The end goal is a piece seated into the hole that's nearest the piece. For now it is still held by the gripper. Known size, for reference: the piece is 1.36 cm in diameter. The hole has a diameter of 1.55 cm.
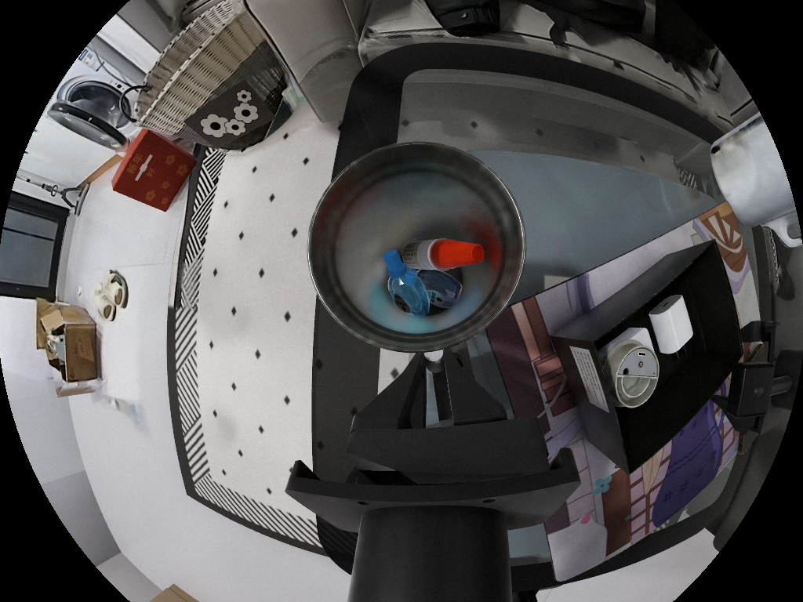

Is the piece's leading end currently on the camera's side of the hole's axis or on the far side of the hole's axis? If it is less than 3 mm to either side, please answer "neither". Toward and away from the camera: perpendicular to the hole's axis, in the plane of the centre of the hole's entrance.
Camera's side

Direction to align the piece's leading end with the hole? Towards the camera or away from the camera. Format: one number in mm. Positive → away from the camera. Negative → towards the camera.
5

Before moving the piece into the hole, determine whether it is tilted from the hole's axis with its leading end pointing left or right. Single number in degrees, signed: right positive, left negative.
1

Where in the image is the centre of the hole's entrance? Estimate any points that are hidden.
(452, 362)

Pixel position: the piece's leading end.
(436, 363)

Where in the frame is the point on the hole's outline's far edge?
(450, 352)

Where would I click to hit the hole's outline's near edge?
(453, 372)

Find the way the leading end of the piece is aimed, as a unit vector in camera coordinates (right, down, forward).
[0.21, 0.61, 0.77]

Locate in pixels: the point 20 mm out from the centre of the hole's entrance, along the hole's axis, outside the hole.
(450, 348)

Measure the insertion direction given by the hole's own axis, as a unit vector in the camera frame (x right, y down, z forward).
[0.19, 0.60, 0.77]

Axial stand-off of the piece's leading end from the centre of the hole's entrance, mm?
14 mm

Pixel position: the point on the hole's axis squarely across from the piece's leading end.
(451, 353)

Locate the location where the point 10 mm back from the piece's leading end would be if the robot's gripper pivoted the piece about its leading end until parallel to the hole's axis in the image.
(434, 356)

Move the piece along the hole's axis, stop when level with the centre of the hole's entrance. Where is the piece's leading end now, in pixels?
(438, 371)
